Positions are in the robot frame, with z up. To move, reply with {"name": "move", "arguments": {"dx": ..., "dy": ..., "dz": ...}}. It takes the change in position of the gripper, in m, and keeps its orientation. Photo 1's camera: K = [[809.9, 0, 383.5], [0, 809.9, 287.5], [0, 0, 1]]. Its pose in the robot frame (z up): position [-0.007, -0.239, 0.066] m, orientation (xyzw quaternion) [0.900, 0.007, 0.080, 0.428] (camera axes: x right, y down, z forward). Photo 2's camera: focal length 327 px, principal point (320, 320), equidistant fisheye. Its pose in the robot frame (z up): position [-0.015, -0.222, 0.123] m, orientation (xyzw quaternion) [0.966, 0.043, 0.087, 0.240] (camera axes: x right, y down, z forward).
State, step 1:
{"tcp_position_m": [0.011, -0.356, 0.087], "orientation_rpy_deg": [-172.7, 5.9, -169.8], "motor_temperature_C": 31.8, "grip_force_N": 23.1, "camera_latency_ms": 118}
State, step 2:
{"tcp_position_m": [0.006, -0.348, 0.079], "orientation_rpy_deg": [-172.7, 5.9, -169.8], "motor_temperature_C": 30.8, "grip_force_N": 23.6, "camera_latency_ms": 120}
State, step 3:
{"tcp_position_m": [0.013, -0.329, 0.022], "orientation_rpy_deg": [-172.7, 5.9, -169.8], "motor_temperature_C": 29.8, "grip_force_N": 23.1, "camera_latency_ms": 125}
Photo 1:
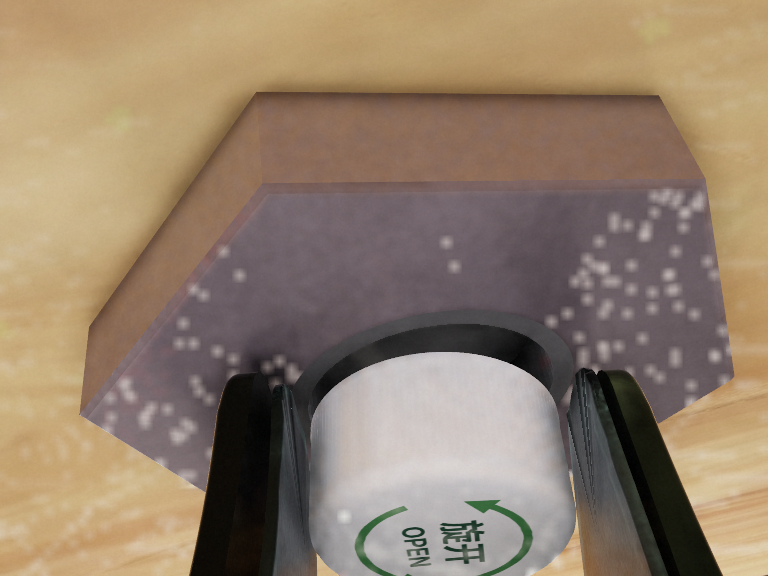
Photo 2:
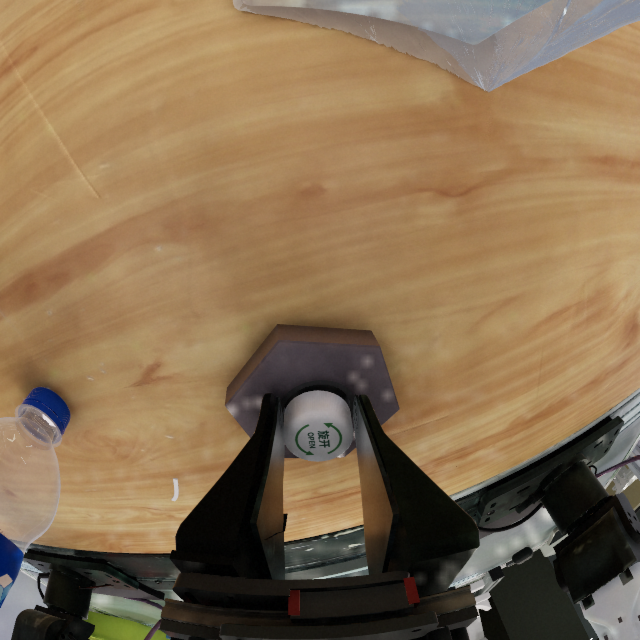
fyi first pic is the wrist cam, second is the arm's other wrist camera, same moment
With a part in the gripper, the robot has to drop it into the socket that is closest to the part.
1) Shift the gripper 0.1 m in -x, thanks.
{"name": "move", "arguments": {"dx": -0.100, "dy": 0.000, "dz": 0.000}}

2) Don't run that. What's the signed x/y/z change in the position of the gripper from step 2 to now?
[0.007, 0.019, -0.057]

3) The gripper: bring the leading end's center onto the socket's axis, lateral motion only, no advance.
{"name": "move", "arguments": {"dx": 0.001, "dy": 0.000, "dz": 0.000}}
